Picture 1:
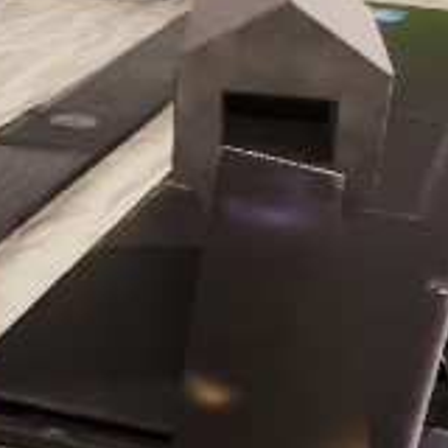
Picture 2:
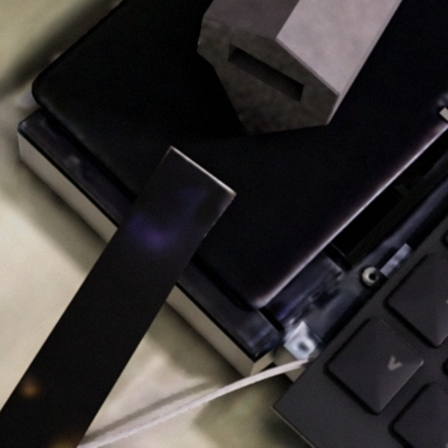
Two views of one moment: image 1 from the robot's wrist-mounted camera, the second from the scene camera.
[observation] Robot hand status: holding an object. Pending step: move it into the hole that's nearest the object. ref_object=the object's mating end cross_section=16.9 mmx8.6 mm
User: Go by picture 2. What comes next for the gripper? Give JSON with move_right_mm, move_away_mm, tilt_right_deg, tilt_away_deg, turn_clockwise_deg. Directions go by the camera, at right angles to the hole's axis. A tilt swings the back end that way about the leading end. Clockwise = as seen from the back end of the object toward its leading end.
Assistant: {"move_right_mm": 0.2, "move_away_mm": 0.2, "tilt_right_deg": 0, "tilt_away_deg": -1, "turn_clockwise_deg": -8}
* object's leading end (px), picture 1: [277, 189]
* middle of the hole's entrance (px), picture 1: [278, 128]
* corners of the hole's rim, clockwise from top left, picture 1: [221, 90], [341, 100], [333, 164], [217, 155]
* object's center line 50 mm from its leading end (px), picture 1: [270, 402]
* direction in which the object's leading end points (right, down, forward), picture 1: [0.05, -0.57, 0.82]
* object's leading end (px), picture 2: [202, 172]
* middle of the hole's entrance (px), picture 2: [265, 73]
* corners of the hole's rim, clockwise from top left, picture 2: [229, 42], [305, 86], [299, 102], [225, 60]
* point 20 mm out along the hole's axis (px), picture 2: [217, 149]
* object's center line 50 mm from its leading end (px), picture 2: [71, 379]
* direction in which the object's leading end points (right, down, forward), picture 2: [0.51, -0.79, 0.34]
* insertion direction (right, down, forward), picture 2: [0.50, -0.78, 0.37]
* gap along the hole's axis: 26.1 mm
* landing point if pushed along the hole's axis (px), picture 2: [264, 72]
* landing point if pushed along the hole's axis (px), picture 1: [277, 126]
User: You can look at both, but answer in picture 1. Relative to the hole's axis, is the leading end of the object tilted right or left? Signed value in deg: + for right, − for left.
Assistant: 1
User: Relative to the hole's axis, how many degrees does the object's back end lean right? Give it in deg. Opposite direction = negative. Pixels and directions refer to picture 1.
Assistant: -1
